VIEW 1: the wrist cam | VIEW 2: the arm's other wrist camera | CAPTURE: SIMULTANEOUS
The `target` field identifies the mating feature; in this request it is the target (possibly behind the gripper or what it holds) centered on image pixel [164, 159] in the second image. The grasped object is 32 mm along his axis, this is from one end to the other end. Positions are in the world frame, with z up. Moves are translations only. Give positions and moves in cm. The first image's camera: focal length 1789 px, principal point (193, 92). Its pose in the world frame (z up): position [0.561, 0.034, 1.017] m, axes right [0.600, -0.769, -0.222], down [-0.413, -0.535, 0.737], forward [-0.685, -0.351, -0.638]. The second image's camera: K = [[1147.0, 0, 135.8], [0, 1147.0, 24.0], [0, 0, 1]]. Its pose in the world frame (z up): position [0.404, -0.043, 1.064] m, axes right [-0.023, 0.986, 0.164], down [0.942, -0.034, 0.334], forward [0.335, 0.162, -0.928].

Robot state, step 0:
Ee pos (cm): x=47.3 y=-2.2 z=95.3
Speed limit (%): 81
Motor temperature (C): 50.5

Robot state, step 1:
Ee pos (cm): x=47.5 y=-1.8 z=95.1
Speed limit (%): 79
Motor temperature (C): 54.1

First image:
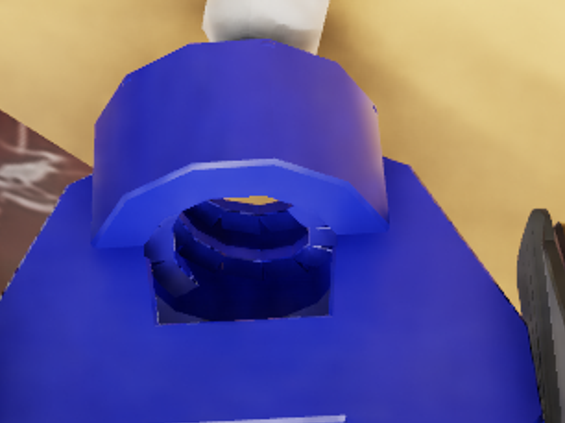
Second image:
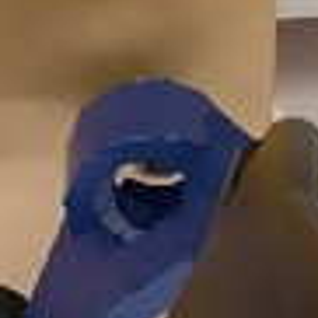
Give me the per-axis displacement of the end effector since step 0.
x=0.2 y=0.4 z=-0.2
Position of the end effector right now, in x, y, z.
x=47.5 y=-1.8 z=95.1
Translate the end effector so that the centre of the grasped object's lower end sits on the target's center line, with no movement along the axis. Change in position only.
x=0.4 y=0.3 z=0.0
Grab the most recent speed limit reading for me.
79%
